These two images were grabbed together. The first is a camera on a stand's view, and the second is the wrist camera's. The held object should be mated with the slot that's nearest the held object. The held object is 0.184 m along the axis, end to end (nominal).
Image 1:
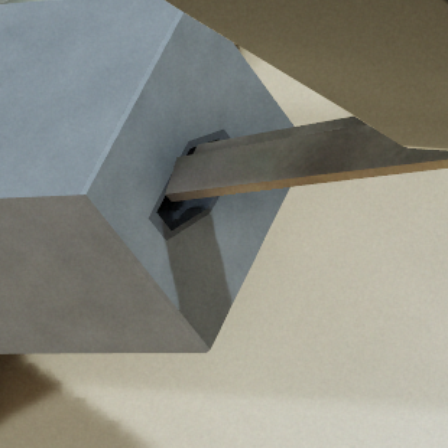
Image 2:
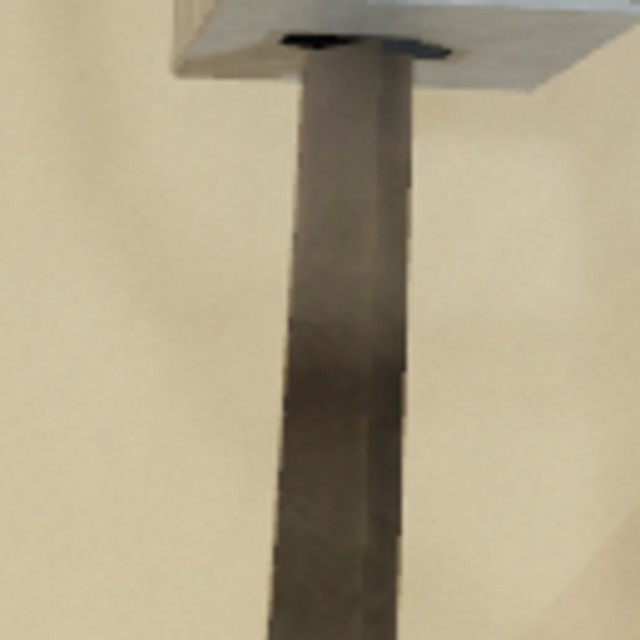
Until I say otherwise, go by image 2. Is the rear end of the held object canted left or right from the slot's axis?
right
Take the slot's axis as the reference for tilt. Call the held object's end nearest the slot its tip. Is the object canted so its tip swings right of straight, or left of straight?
Left
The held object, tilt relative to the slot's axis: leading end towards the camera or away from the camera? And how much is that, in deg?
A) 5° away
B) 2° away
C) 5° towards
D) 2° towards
A
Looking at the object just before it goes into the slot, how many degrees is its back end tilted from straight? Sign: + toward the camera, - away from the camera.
+5°
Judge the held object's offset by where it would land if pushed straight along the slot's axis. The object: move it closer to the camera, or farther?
Farther
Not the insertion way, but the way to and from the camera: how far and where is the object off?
4 mm too close to the camera
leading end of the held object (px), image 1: (179, 173)
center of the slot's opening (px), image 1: (195, 184)
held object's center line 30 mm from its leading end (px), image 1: (371, 143)
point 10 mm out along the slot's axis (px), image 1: (261, 181)
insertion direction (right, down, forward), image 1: [-0.80, 0.07, 0.59]
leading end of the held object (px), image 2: (358, 43)
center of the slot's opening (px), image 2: (366, 47)
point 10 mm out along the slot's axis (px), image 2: (355, 178)
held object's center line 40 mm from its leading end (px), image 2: (340, 553)
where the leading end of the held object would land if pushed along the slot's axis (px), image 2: (359, 35)
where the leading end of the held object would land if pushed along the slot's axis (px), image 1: (175, 174)
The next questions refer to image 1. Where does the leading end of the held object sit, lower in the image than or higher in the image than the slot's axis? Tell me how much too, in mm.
higher, 1 mm
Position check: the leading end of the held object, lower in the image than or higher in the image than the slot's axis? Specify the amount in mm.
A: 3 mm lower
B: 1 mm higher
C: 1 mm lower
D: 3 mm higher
B
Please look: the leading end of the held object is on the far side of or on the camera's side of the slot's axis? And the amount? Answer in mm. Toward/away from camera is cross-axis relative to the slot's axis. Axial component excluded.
camera's side, 4 mm
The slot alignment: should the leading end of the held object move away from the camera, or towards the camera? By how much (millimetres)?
away, 4 mm
